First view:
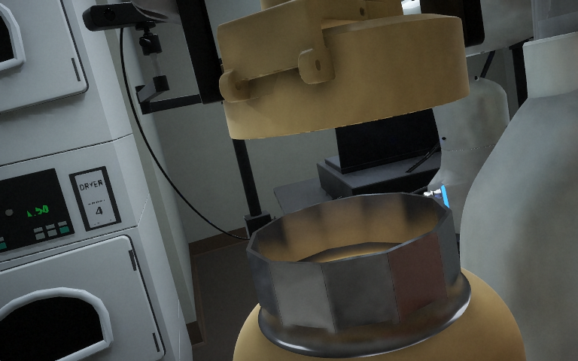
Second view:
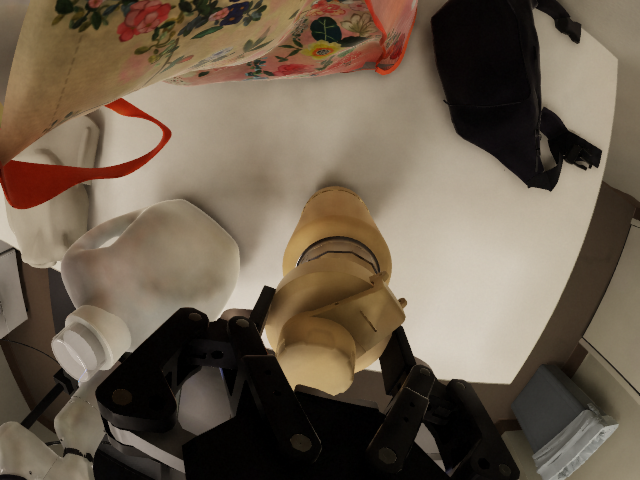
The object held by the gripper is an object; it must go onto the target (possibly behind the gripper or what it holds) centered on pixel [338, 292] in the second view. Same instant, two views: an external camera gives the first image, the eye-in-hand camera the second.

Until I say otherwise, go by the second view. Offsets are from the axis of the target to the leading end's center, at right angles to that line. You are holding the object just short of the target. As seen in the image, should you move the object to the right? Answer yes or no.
Yes
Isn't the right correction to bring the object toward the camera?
No
